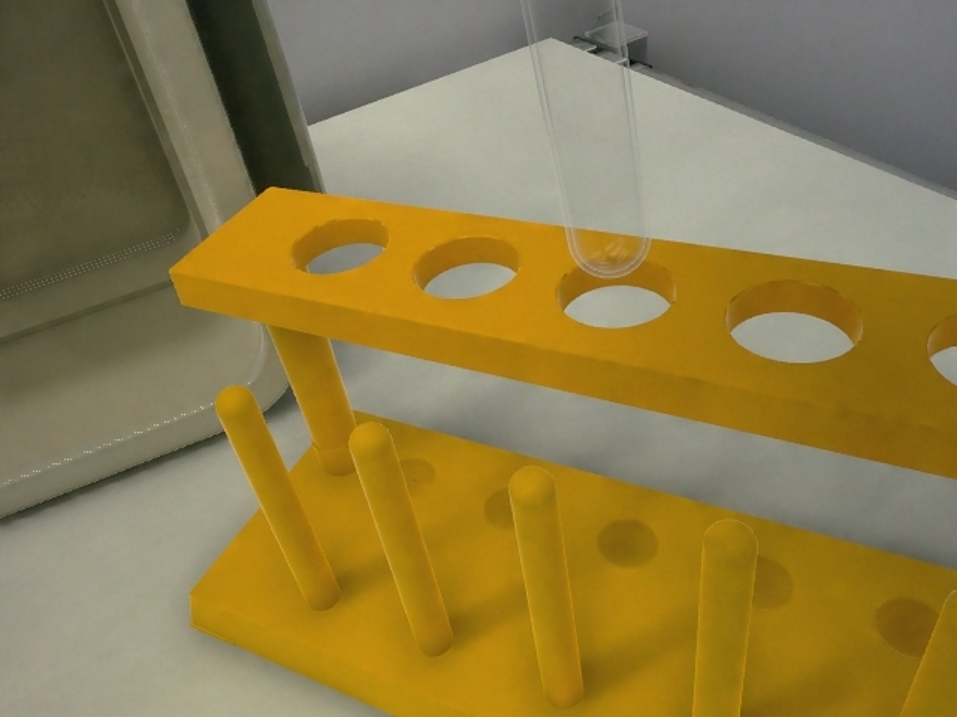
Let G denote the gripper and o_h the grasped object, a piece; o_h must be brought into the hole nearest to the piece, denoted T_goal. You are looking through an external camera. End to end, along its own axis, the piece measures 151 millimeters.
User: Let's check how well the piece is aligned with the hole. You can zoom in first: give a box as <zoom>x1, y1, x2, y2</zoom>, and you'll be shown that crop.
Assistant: <zoom>400, 0, 870, 470</zoom>
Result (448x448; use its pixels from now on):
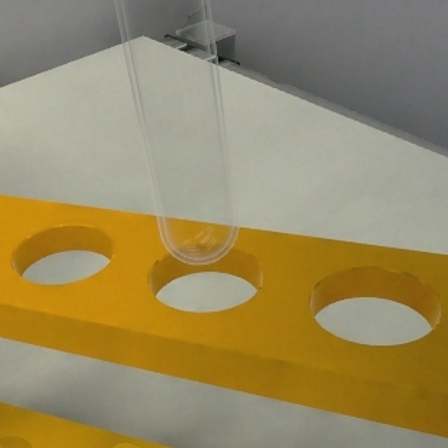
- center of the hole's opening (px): x=205, y=275
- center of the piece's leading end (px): x=204, y=259
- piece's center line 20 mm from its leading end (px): x=188, y=164
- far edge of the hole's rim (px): x=203, y=244
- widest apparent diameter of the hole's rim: 114 px
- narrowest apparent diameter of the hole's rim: 66 px
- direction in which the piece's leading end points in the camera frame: [0.23, 0.80, 0.55]
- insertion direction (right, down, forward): [0.14, 0.75, 0.64]
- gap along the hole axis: 3.8 mm
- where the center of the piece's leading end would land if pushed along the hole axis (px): x=205, y=275

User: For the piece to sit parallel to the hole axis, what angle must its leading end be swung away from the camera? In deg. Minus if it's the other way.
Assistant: 5

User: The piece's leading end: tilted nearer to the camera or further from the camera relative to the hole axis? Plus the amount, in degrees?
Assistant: 5° nearer

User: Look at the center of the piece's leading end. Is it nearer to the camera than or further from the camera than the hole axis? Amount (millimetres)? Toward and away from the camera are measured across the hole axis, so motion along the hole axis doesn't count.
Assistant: 0.2 mm further
